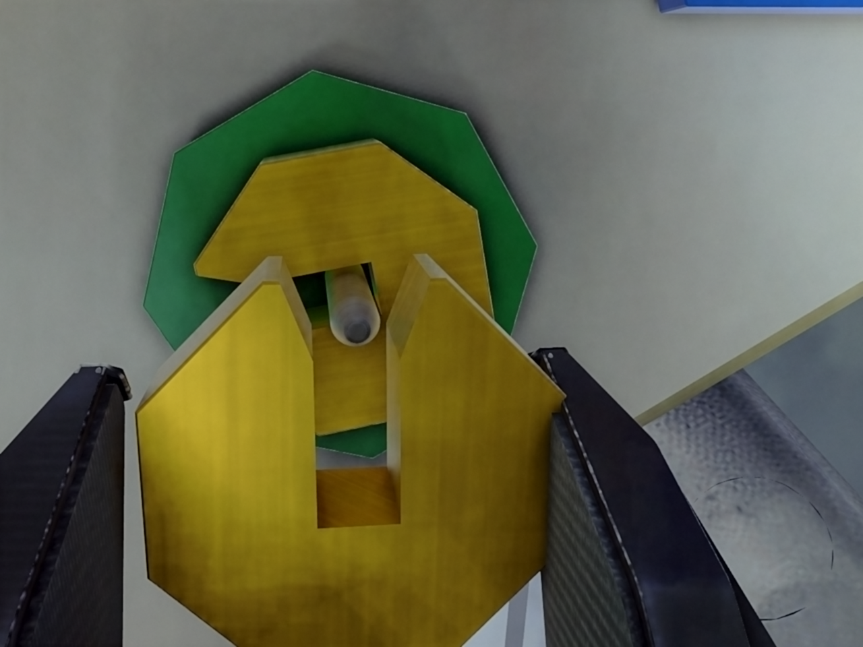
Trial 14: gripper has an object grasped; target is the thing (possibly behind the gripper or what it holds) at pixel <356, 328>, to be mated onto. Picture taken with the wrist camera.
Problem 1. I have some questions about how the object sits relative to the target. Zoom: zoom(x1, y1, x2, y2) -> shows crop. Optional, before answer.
zoom(100, 137, 610, 647)
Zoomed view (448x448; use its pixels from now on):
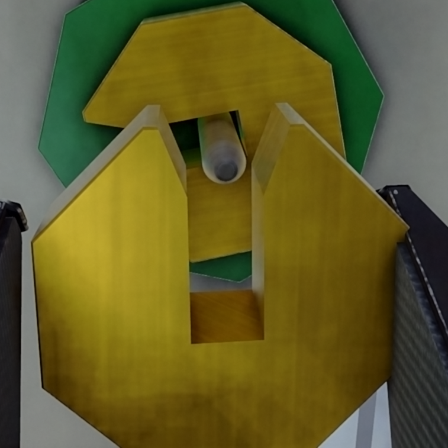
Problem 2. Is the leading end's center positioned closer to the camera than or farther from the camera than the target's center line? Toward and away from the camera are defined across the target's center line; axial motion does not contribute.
farther
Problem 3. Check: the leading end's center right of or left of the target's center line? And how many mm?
left, 3 mm
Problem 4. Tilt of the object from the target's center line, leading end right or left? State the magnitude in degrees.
0°
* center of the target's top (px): (225, 168)
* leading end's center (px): (220, 261)
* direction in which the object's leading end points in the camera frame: [-0.14, -0.23, 0.96]
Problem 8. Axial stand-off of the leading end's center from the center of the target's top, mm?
Can't tell exactly from nearly end-on: probably 3 to 14 mm. A side view would help.
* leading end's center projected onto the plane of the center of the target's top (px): (216, 233)
